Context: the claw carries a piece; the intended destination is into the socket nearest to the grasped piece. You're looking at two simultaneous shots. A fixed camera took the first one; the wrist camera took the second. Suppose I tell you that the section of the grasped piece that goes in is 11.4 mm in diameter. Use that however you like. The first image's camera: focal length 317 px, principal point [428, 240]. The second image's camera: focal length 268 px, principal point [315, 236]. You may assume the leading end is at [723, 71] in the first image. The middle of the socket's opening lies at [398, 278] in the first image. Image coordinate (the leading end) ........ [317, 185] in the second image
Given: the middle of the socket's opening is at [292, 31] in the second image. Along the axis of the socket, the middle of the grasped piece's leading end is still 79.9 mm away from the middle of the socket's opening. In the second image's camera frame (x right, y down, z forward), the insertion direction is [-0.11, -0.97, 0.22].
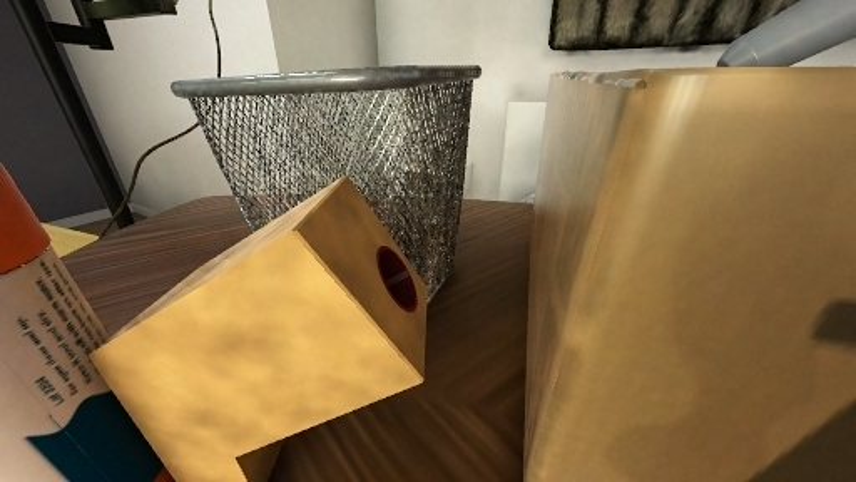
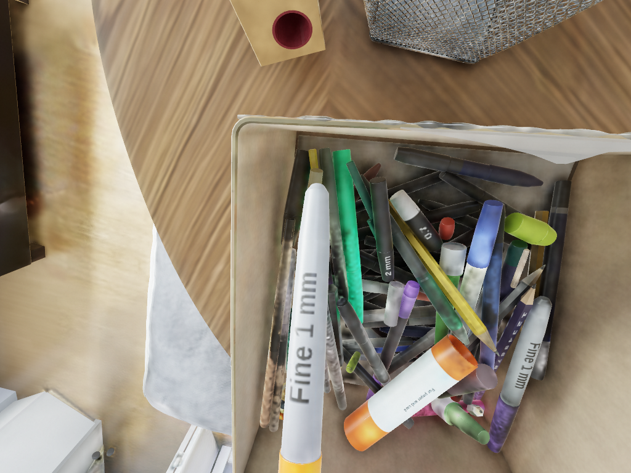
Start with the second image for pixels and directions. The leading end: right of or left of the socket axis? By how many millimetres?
Right, 2.8 mm
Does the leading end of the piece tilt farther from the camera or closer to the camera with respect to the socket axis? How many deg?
Farther, 1 degree
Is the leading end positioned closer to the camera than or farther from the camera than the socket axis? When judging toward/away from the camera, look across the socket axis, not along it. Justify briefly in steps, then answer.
The second image: leading end at [317, 185], socket at [292, 31]
The first image: leading end at [723, 71], socket at [398, 278]
Let g be the gap along the axis, d the offset away from the second image's camera, and s the offset to the right in the second image
s ≈ 2.8 mm
In the second image it looks 46.0 mm out along the axis: 0.64 g + 0.77 d - 0.01 s = 46.0
In the first image it looks 74.3 mm out along the axis: 0.93 g + 0.12 d + 0.36 s = 74.3
Solving: g = 79.6 mm, d = -6.4 mm
So: Closer
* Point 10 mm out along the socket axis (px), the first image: [432, 261]
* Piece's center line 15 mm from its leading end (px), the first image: [825, 19]
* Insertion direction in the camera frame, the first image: [-0.86, 0.45, 0.25]
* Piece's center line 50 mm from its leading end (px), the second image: [308, 326]
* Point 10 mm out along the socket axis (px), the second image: [294, 48]
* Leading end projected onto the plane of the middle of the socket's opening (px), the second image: [296, 15]
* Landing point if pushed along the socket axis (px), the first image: [386, 252]
